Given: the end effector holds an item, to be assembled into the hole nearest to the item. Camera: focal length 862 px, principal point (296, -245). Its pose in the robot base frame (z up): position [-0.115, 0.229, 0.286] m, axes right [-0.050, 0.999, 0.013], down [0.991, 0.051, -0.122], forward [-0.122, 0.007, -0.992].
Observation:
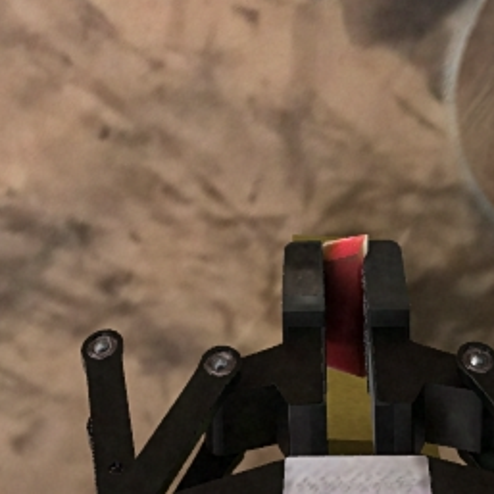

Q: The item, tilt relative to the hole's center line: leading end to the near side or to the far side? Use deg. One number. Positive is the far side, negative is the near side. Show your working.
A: If it were straight, the item would be seen about 62° from end-on
It's seen about 54° from end-on
Its back end leans 62 - 54 = 8° to the near side, so its leading end points to the far side
Final answer: 8
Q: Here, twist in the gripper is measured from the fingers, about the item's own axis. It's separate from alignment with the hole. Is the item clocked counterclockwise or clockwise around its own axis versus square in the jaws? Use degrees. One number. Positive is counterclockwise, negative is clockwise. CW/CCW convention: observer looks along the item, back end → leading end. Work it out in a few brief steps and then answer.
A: Across its leading end, its midline runs from (326, 363) to (367, 375)
Square in the fingers, that would run from (325, 370) to (368, 369)
So it's rolled about 25° clockwise
Final answer: -25
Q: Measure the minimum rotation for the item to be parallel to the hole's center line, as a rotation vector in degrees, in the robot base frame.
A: [0, -8, -5]
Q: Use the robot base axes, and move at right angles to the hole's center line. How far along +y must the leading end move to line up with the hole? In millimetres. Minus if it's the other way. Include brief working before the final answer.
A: Move right ≈ 2.9 mm, along [0.00, 0.99, 0.10]
Move to the far side ≈ 0.5 mm, along [0.00, 0.10, -0.99]
y: 2.9 × 0.99 + 0.5 × 0.1 = 2.9 mm
Final answer: 2.9
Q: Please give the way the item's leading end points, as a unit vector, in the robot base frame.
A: [0.99, 0.08, -0.13]
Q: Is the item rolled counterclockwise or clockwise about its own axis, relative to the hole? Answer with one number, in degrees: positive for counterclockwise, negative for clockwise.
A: -26
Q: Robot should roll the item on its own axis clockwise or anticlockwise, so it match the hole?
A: anticlockwise
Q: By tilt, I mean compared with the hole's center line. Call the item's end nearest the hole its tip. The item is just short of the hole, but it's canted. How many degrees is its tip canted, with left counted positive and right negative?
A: -4°
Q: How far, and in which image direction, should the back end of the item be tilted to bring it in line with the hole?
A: 4° to the right
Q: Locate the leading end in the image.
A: (346, 369)
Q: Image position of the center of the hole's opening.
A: (358, 456)
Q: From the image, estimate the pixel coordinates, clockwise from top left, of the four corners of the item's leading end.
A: (331, 356), (371, 368), (363, 383), (322, 370)
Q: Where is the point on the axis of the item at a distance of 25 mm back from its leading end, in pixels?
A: (343, 244)
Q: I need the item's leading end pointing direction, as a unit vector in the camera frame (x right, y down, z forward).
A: [0.03, 1.00, 0.01]
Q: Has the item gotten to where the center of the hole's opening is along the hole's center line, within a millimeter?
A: No
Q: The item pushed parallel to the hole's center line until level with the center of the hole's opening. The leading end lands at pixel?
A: (343, 456)
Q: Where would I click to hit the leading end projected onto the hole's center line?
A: (361, 369)
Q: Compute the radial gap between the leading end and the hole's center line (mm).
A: 2.9 mm
